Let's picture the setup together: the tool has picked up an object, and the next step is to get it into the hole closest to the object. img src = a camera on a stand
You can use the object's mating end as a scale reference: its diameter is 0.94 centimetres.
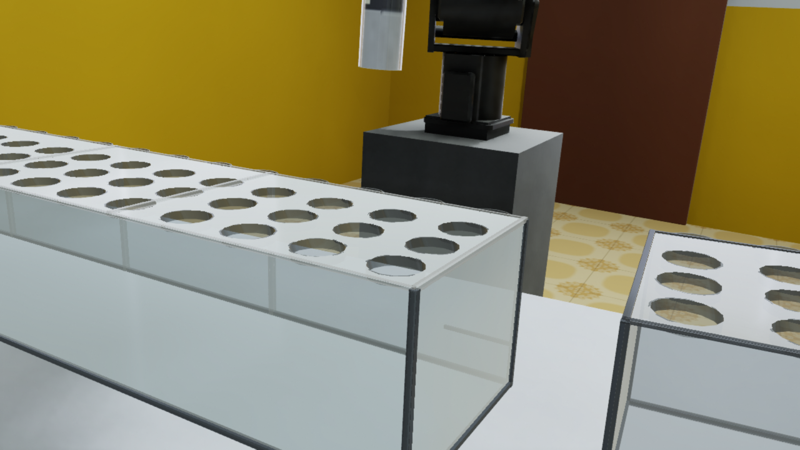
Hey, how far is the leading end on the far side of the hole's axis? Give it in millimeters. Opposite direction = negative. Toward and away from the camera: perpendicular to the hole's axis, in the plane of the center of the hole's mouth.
3.9
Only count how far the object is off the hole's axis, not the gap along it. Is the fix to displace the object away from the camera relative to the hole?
No
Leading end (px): (379, 68)
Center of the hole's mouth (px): (358, 230)
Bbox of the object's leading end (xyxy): [358, 66, 401, 70]
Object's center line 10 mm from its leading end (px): (383, 20)
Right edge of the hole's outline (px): (384, 231)
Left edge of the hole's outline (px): (332, 229)
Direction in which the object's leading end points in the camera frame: [-0.08, 0.95, 0.30]
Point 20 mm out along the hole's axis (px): (362, 143)
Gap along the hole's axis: 35.9 mm
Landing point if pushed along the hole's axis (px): (372, 226)
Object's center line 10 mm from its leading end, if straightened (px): (382, 20)
